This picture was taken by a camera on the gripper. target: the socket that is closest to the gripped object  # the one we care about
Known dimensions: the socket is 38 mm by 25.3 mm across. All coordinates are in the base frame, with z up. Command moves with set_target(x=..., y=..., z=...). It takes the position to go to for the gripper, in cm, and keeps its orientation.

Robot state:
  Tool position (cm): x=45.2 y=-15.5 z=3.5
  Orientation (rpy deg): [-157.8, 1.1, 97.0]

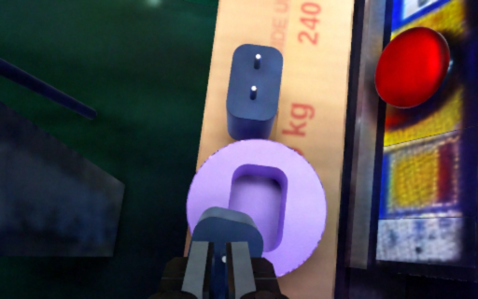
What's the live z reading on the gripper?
3.5 cm
